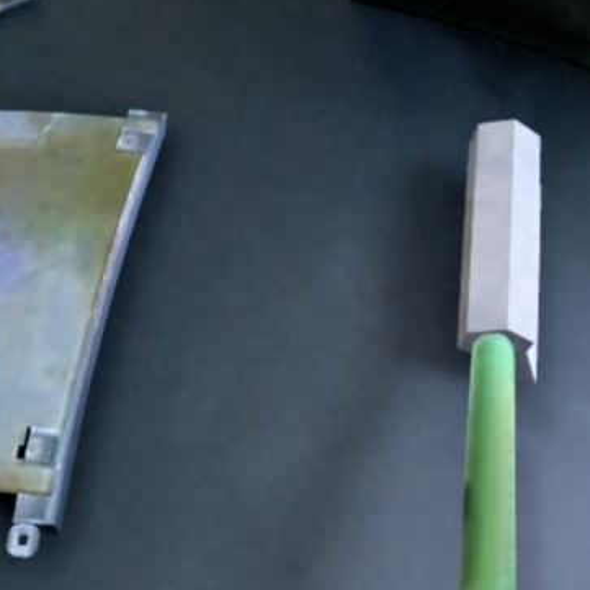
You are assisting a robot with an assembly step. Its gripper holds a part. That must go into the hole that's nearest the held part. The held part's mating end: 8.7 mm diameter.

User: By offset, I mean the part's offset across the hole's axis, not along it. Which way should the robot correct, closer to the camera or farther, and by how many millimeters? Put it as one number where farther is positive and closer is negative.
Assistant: +8 mm
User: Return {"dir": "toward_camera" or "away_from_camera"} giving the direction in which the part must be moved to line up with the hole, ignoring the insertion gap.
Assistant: {"dir": "away_from_camera"}
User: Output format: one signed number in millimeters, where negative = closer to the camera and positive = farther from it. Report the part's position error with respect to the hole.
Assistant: -8
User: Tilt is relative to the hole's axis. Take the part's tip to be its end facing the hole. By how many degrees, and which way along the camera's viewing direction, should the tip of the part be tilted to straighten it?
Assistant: 20° toward the camera
